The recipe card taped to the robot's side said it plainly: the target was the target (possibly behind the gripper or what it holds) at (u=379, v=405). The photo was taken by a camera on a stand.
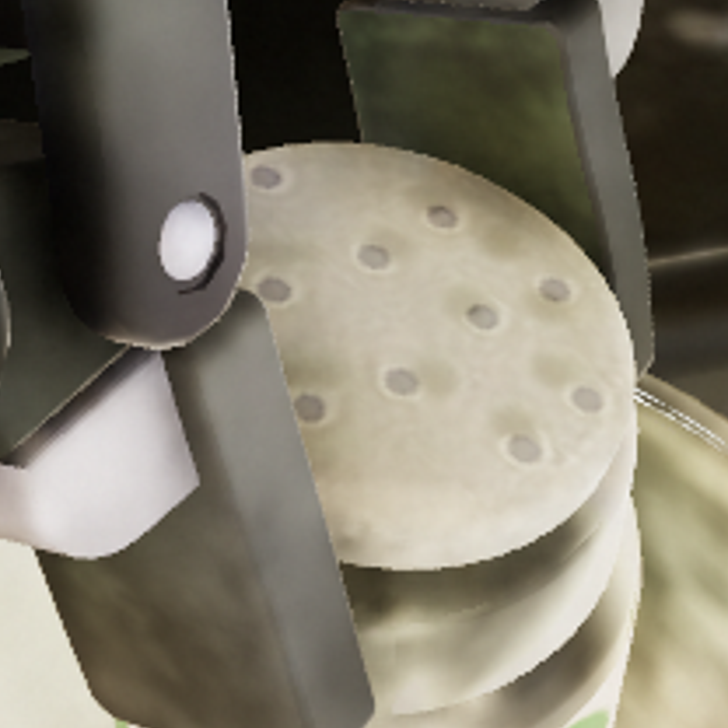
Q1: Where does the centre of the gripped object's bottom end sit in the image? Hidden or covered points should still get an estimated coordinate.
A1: (376, 360)
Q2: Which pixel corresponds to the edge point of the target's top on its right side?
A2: (638, 407)
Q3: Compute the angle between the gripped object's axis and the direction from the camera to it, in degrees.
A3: 42 deg
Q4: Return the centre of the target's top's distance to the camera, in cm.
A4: 13.9 cm
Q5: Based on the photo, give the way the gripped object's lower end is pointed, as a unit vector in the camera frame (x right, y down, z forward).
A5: [-0.32, 0.68, 0.66]
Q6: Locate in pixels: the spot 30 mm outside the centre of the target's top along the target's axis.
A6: (386, 109)
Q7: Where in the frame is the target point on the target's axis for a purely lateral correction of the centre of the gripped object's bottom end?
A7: (380, 363)
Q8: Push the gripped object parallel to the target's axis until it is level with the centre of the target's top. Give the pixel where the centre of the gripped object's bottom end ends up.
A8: (375, 402)
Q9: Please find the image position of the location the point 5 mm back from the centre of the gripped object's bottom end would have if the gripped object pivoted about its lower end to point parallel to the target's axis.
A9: (377, 314)
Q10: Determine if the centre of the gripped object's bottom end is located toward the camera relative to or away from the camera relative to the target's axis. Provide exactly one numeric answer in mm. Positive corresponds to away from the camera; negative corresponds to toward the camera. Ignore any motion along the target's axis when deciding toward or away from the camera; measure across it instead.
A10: +0.3
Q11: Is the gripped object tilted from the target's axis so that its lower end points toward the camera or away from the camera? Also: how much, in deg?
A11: away, 1 deg
